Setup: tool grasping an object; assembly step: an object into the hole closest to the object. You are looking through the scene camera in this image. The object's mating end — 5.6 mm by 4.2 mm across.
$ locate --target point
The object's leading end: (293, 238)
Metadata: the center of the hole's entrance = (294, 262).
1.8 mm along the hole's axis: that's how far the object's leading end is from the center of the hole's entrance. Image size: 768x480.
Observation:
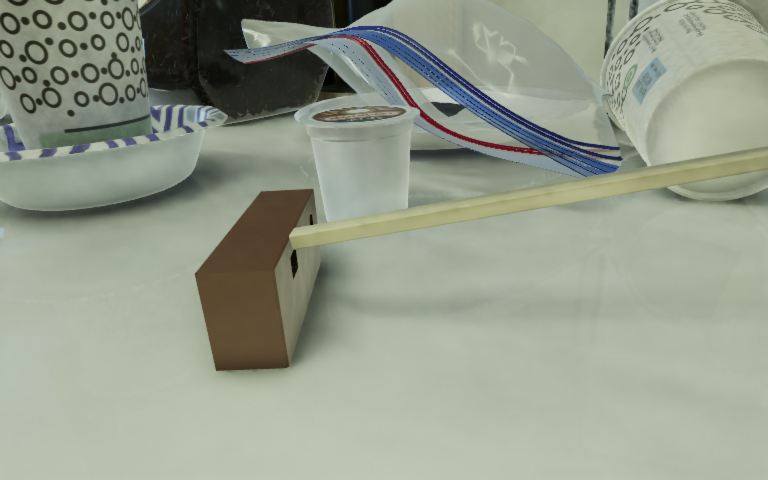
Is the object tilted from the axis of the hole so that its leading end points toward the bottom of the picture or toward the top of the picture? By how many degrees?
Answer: down, 6°

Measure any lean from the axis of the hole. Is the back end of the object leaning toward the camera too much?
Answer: Yes

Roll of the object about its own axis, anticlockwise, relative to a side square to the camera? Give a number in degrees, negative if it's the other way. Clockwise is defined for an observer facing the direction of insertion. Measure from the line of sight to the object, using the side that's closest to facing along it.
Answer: 22

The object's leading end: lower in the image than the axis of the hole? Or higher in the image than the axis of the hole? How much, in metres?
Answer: higher, 0.0065 m

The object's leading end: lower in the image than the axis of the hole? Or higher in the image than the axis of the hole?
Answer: higher

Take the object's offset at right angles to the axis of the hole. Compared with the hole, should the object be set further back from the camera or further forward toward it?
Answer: Further back

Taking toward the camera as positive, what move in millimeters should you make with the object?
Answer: -7.5 mm

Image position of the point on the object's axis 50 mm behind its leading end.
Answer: (482, 206)

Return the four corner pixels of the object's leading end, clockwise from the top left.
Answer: (294, 227), (299, 241), (293, 250), (288, 236)

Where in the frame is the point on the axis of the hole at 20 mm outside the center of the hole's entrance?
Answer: (365, 259)

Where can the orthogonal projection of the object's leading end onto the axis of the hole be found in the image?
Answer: (300, 262)

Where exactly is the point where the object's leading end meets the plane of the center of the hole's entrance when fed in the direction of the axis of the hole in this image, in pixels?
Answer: (287, 239)

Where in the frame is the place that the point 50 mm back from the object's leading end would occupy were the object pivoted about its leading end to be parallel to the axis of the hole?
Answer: (482, 229)
